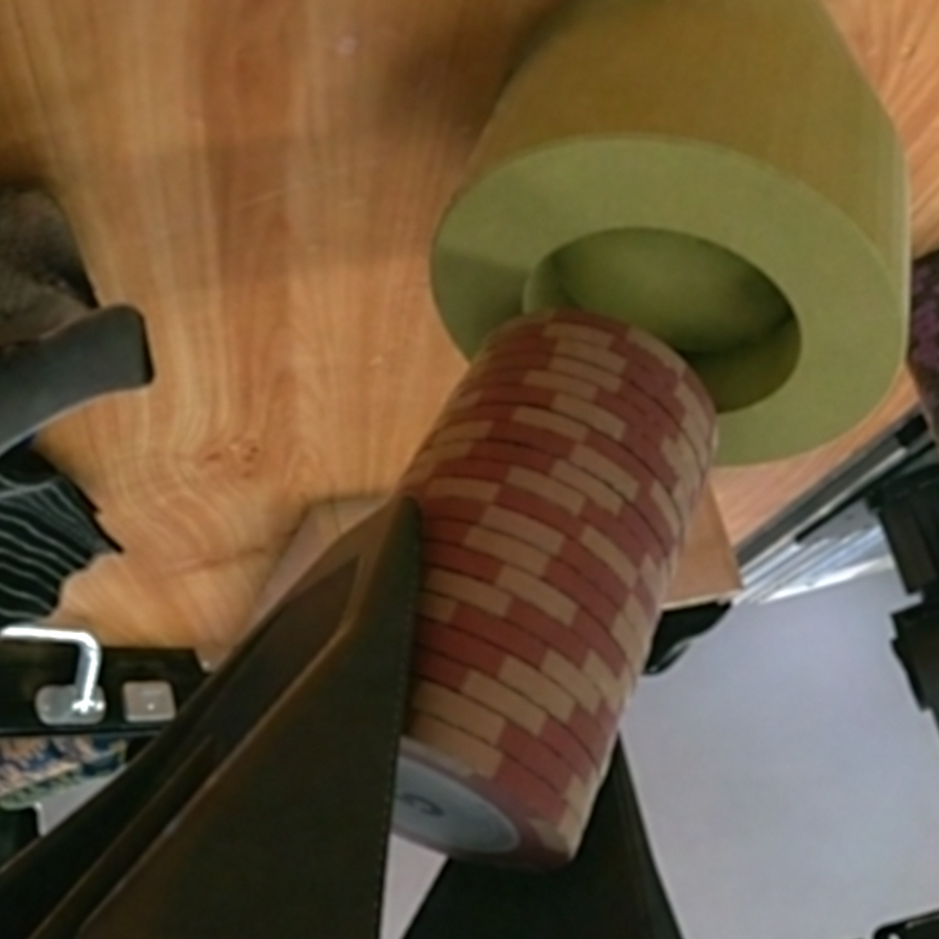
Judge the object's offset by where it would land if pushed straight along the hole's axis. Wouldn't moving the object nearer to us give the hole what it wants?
Yes
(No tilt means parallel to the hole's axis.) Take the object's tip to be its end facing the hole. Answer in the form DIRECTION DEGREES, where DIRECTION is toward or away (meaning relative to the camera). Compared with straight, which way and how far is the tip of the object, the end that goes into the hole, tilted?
away 8
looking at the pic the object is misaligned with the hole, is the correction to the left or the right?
to the right
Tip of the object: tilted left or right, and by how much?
Right by 7°
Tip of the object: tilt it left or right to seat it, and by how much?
Left by 7°
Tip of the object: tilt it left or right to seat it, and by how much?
Left by 7°
